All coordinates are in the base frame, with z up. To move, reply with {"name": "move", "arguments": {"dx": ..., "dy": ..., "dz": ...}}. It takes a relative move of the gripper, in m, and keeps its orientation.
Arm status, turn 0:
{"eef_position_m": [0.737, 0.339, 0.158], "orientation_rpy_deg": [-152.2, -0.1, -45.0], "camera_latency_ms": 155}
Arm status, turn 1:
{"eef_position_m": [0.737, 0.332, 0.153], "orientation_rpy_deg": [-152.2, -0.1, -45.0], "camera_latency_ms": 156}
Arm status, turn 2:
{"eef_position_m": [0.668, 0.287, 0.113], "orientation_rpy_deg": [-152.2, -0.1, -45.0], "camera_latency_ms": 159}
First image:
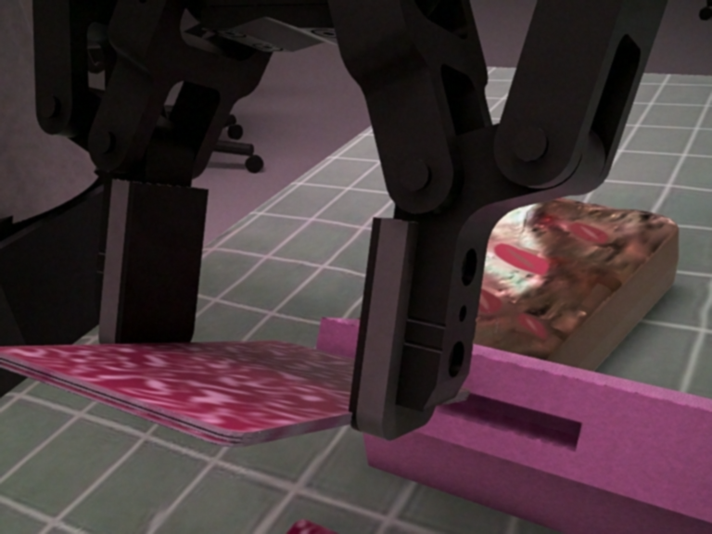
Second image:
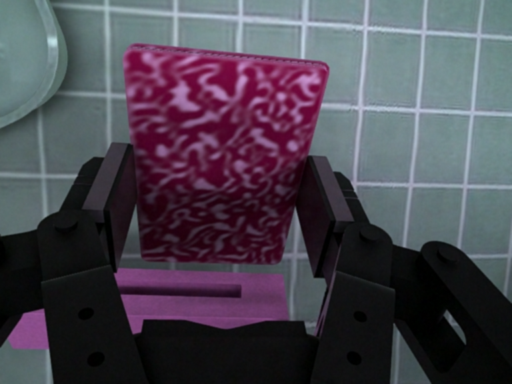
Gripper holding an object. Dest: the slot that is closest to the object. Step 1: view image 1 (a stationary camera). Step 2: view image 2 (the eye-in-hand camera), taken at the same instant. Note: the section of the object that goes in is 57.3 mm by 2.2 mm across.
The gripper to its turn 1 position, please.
{"name": "move", "arguments": {"dx": 0.069, "dy": 0.045, "dz": 0.040}}

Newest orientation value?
[-152.2, -0.1, -45.0]
